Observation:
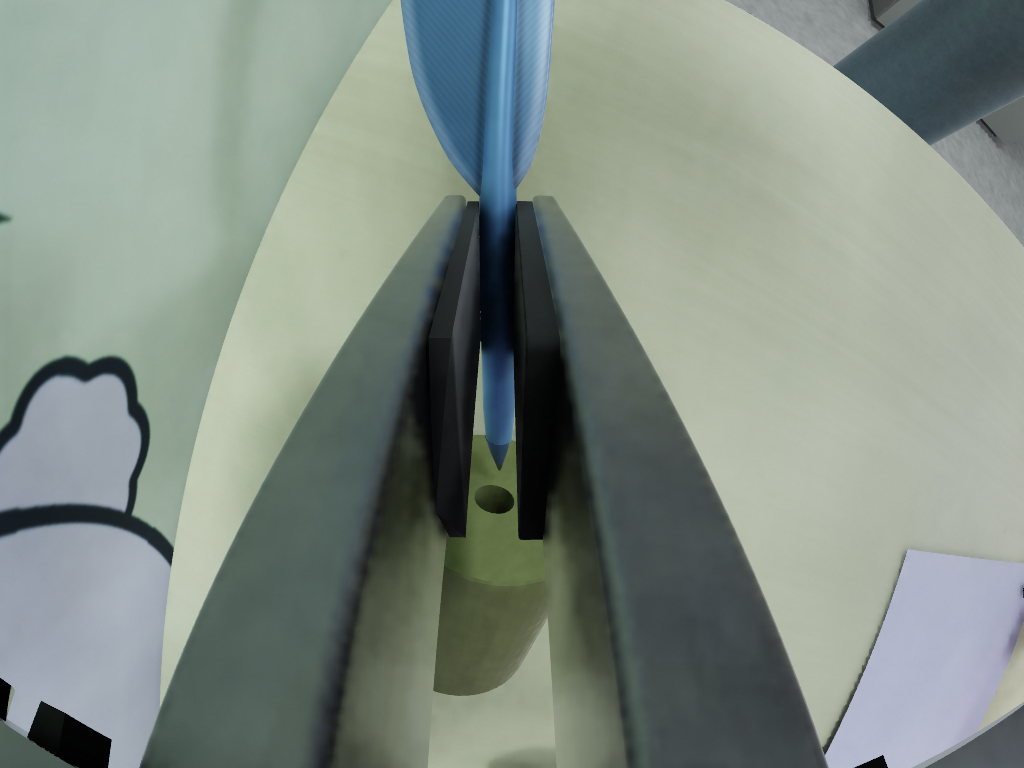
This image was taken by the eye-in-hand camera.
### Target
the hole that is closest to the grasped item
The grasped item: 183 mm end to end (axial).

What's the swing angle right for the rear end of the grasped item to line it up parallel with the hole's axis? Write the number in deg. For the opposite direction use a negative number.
13

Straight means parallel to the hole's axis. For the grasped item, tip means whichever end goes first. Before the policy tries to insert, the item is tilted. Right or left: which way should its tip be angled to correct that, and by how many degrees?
Left, 13 degrees

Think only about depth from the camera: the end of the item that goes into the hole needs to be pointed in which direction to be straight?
Away from the camera

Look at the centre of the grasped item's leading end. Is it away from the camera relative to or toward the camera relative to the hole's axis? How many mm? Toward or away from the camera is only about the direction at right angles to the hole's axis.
Away, 5 mm

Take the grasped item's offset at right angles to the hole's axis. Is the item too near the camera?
No
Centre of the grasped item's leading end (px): (499, 469)
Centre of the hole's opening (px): (494, 499)
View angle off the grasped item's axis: 52 degrees
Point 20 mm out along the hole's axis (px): (513, 430)
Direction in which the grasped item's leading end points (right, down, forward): [0.01, 0.88, 0.47]
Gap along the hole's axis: 5 mm
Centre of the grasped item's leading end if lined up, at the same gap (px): (498, 484)
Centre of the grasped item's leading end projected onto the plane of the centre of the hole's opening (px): (495, 483)
